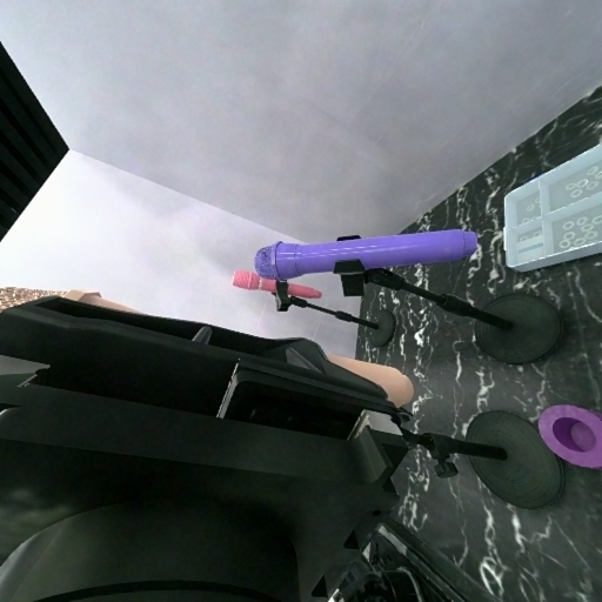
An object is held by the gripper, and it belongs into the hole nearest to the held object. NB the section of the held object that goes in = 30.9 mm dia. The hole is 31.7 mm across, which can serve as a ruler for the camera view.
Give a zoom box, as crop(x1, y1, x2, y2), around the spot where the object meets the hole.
crop(232, 110, 602, 480)
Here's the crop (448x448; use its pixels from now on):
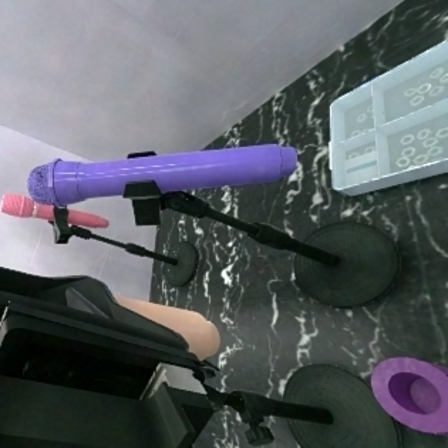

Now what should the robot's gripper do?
Tilt the object's tail end 4.0 degrees toward the top of the picture and 6.1 degrees away from the viewer, pivoting on its leading end. Shift the object 4.6 mm toward the bottom of the picture. Then guide it straight in.

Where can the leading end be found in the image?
(206, 338)

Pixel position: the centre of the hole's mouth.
(412, 392)

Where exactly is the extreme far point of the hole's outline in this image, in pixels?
(388, 386)

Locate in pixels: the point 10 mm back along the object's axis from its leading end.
(195, 336)

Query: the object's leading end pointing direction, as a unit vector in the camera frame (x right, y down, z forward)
[0.89, 0.24, 0.38]

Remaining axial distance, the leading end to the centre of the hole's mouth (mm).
221.8 mm

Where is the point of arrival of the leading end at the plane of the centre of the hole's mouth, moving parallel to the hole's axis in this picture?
(412, 386)
